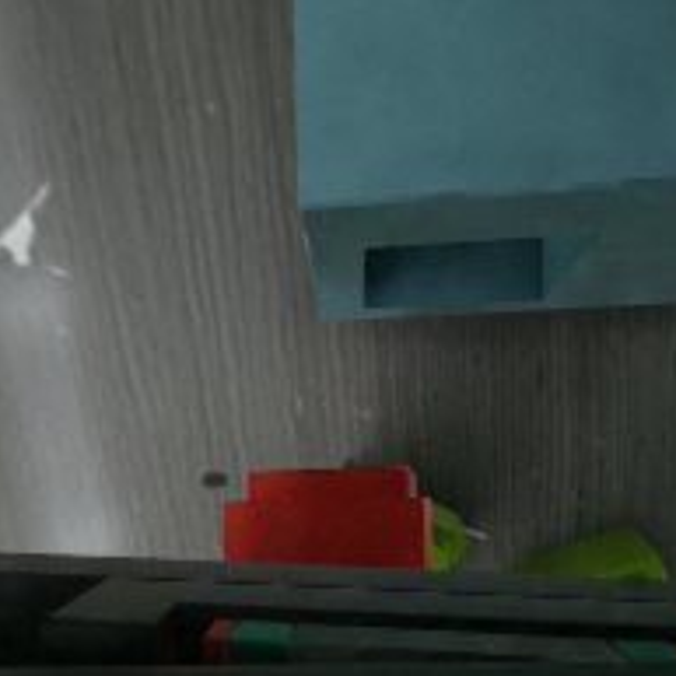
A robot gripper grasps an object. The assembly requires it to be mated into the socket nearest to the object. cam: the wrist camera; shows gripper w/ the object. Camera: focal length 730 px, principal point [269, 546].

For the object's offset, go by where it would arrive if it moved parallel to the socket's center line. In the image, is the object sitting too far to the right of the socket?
No
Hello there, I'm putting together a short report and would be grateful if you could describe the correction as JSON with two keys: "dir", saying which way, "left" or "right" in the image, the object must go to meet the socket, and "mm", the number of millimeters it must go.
{"dir": "right", "mm": 22}
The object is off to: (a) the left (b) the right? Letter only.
a
